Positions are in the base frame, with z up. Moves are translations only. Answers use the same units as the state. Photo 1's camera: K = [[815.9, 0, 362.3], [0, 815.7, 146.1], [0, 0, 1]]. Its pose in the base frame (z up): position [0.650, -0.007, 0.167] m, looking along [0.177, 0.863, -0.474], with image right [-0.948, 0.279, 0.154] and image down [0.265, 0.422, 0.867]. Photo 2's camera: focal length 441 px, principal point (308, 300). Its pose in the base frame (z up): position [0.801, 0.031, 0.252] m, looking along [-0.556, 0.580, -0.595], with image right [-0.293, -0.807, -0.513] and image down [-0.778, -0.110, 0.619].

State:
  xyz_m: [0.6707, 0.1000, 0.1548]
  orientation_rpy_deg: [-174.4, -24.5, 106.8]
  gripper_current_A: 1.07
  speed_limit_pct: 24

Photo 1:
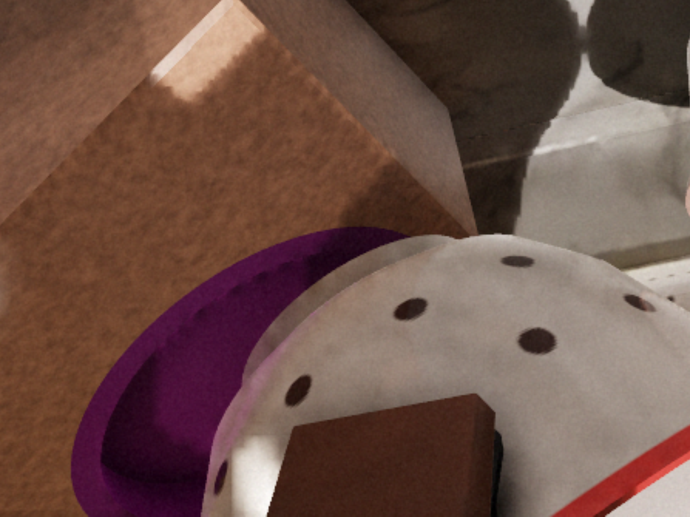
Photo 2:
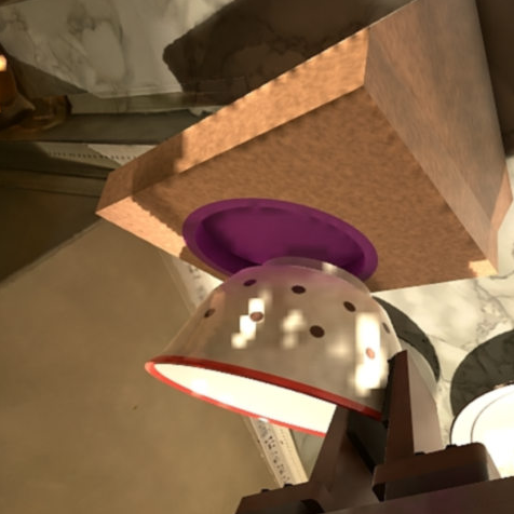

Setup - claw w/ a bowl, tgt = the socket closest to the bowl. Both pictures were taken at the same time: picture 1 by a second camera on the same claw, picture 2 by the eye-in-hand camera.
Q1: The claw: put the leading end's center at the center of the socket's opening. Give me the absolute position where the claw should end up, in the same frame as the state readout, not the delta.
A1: [0.6926, 0.1074, 0.1615]
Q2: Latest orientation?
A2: [-174.4, -24.5, 106.8]
